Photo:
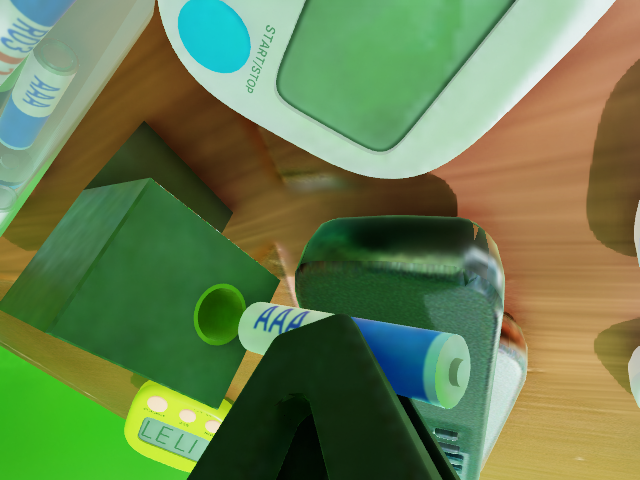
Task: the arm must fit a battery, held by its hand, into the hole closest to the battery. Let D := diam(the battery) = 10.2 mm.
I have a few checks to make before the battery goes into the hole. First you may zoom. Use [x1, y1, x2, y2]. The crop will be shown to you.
[170, 160, 460, 450]
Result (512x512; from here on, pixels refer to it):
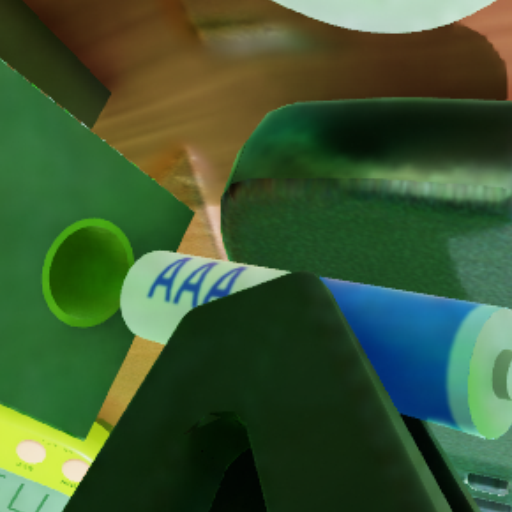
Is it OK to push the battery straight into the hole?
Not yet. Move the battery 1 mm up in the image and 3 mm toward the camera. Then push it straight in.
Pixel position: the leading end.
(153, 293)
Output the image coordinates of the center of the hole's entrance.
(90, 272)
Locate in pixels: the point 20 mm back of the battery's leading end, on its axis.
(279, 322)
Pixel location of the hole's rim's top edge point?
(102, 226)
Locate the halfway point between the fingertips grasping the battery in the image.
(284, 327)
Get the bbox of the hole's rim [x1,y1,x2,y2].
[49, 226, 128, 319]
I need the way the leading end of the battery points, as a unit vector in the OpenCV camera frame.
[-0.73, -0.01, 0.69]
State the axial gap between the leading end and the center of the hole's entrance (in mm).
10
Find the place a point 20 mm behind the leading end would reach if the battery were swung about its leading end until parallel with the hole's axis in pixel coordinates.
(278, 322)
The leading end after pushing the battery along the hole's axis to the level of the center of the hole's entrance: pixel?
(105, 282)
